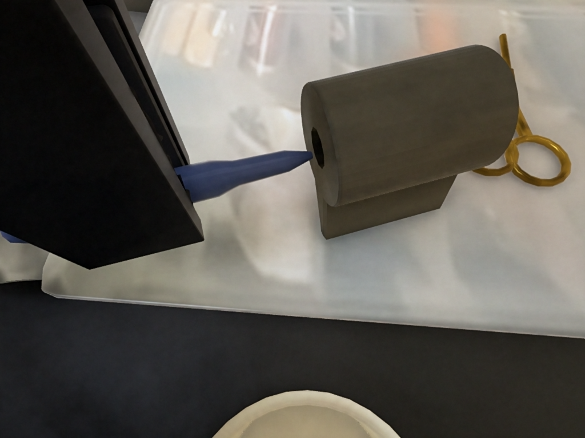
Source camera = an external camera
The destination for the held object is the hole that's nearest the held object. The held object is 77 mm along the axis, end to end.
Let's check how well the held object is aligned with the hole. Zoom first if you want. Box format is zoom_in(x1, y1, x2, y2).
zoom_in(150, 10, 380, 240)
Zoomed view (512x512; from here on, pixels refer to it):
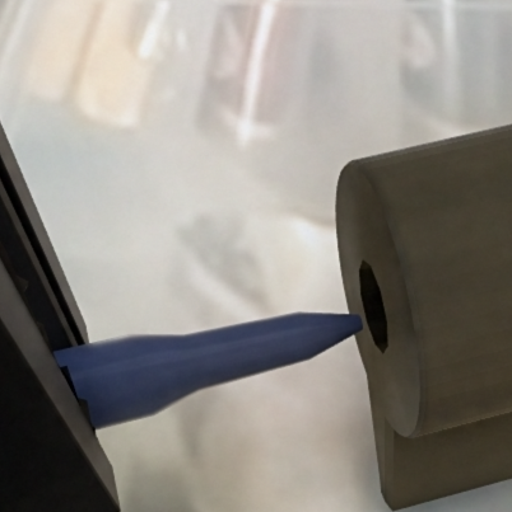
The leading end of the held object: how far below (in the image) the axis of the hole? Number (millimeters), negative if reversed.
+1.4
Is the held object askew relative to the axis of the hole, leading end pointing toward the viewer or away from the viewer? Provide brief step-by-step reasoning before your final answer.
If it were straight, the held object would be seen about 79° from end-on
It's seen about 77° from end-on
Its rear end leans 79 - 77 = 2° toward the viewer, so its leading end points away from the viewer
=> Away
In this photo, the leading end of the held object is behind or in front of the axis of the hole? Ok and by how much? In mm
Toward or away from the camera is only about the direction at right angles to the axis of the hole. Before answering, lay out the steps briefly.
Leading end at (360, 322), hole at (373, 307)
Gap along the axis ≈ 3.2 mm
Pushed straight in, it lands at (384, 316)
Its miss has a component of 9.5 px toward the viewer
Scale that way ≈ 1.79 px/mm
Offset = 9.5 / 1.79 = 5.3 mm
=> In front, 5.3 mm
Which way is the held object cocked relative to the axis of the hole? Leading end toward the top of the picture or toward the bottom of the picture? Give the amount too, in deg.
0 deg
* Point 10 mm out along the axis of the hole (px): (299, 325)
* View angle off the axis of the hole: 77 deg
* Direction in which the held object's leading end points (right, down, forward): [0.96, -0.26, 0.12]
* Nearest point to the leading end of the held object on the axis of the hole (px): (350, 313)
